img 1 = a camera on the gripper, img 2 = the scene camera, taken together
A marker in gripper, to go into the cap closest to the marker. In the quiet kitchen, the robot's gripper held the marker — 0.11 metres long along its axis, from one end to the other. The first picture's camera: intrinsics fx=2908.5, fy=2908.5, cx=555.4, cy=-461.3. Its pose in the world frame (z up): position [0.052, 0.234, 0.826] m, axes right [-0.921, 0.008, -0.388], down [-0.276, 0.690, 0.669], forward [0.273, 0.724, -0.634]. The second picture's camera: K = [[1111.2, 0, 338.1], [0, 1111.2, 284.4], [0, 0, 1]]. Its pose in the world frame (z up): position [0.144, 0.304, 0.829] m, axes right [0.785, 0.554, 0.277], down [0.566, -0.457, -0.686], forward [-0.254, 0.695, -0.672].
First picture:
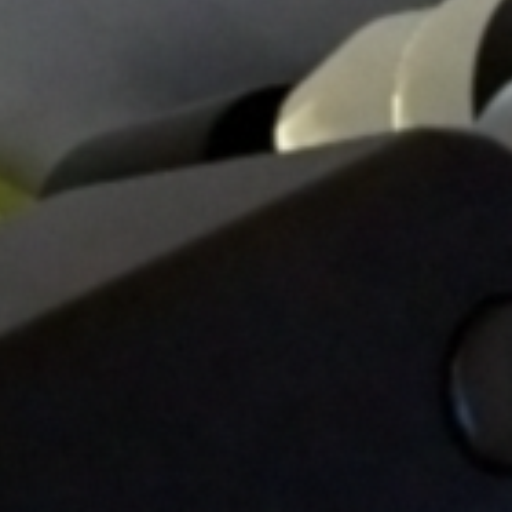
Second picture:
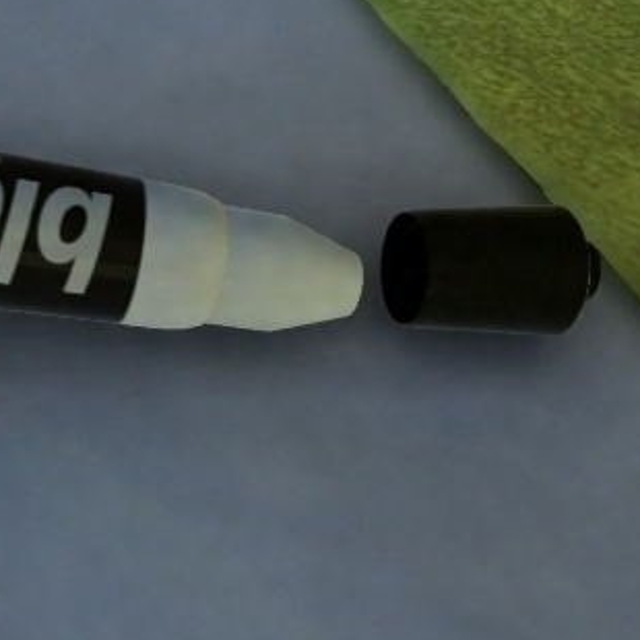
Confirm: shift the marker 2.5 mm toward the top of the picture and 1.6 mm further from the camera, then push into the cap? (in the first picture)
Not yet. That move goes the wrong way. Tilt the marker's back end 7.6° toward the top of the picture, pivoting on its leading end. Shift the marker 2.5 mm toward the bottom of the picture and 1.6 mm further from the camera. Then guide it straight in.
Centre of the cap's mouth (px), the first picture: [292, 190]
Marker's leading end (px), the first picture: [327, 137]
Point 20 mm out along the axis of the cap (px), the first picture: [451, 130]
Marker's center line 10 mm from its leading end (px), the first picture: [411, 126]
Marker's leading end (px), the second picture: [349, 284]
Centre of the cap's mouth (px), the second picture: [405, 268]
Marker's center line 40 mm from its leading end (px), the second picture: [27, 235]
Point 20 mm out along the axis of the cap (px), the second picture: [259, 266]
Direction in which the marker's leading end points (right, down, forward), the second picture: [0.92, 0.14, 0.37]
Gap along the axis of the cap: 8.6 mm
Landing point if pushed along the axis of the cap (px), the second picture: [411, 285]
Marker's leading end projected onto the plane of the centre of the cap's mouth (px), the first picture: [262, 163]

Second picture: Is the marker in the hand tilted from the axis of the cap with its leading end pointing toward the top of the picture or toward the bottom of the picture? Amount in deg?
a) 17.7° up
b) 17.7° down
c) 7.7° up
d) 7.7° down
d
